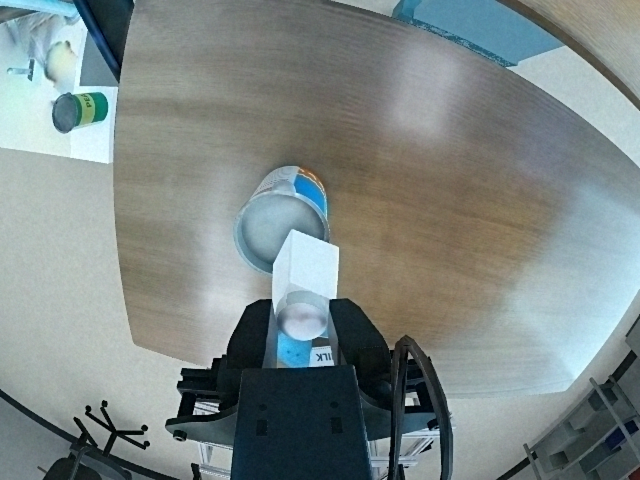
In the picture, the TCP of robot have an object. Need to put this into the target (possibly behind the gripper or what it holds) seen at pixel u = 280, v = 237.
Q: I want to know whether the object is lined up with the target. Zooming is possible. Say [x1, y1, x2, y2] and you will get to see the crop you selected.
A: [170, 180, 400, 410]
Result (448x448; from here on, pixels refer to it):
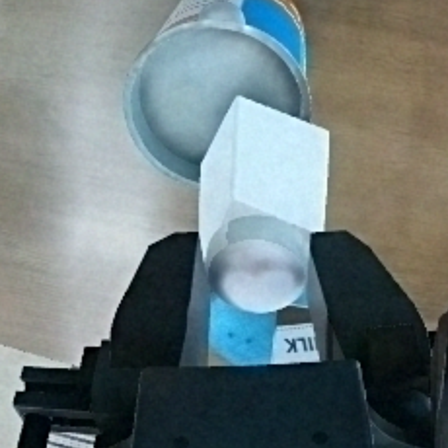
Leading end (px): (265, 149)
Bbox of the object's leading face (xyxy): [200, 90, 333, 203]
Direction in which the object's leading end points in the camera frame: [0.00, -0.42, 0.91]
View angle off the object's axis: 28°
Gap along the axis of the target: 1 mm
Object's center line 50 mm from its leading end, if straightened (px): (257, 234)
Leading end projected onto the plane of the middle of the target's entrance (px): (265, 147)
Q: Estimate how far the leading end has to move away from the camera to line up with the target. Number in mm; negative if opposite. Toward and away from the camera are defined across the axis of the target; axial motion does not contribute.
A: -10
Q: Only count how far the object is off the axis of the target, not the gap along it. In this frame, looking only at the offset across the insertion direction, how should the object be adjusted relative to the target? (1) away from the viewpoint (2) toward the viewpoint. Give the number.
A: 2
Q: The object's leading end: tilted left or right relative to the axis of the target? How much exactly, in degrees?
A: 0°
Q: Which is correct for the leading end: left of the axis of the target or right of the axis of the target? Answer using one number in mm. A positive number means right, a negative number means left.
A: 20
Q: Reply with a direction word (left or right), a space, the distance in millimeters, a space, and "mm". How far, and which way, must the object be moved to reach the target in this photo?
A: left 20 mm
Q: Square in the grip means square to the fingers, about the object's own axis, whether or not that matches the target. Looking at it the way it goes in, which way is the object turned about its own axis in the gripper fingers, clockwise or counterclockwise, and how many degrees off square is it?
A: 27° clockwise
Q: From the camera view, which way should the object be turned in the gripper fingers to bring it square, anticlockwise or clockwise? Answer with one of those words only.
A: anticlockwise
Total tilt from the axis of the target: 1°
